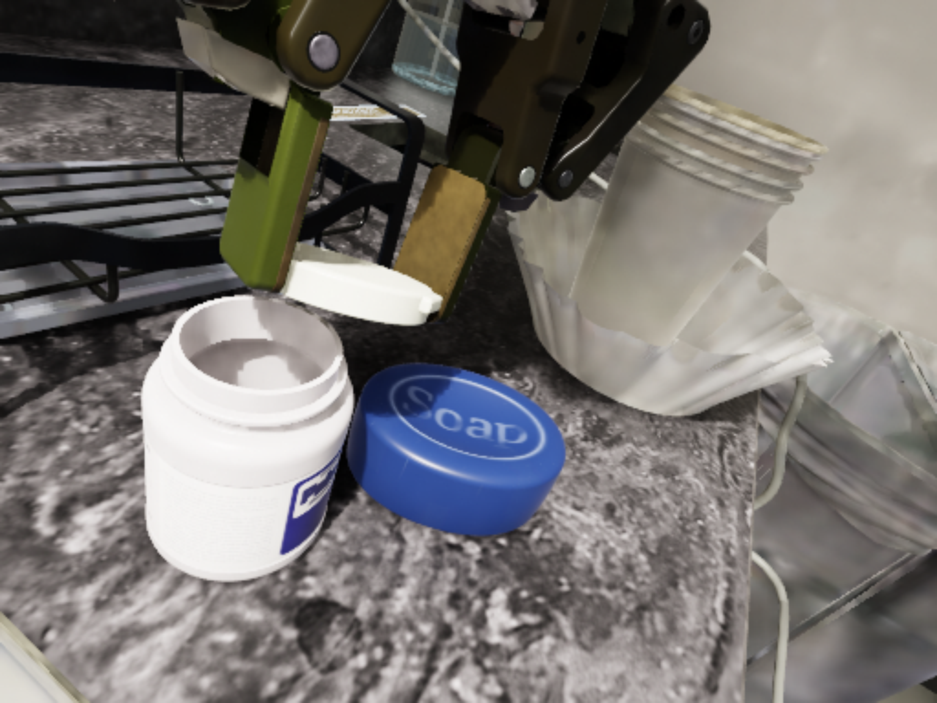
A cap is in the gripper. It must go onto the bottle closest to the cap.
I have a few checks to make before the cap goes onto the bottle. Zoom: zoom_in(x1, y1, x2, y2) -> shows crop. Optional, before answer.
zoom_in(70, 0, 570, 500)
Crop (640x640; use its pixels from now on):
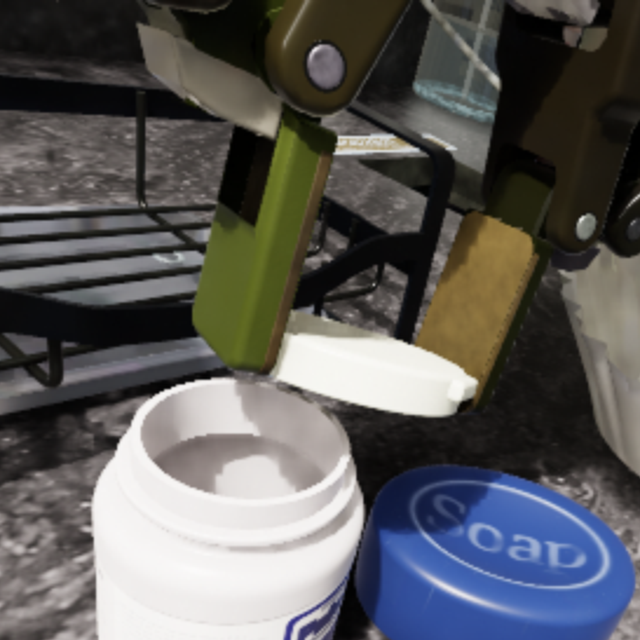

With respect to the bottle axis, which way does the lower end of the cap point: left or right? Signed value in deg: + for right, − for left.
-4.7

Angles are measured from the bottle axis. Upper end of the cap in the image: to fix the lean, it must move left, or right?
left

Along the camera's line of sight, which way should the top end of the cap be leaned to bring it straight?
Toward the camera

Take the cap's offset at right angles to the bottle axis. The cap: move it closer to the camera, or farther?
Closer

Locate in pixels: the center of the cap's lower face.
(345, 377)

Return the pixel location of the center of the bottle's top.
(247, 435)

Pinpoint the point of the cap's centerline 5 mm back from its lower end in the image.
(352, 352)

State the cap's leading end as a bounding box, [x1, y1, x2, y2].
[224, 341, 456, 417]

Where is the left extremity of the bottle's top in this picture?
(132, 417)

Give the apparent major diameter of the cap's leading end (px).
242

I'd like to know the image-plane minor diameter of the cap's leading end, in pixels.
40

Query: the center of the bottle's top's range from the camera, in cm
13.1 cm

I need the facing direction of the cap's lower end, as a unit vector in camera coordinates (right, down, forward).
[-0.31, 0.93, 0.20]

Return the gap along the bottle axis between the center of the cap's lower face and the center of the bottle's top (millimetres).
11

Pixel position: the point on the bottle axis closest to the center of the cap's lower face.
(253, 383)

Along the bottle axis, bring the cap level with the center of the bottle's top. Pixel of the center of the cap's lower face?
(335, 425)
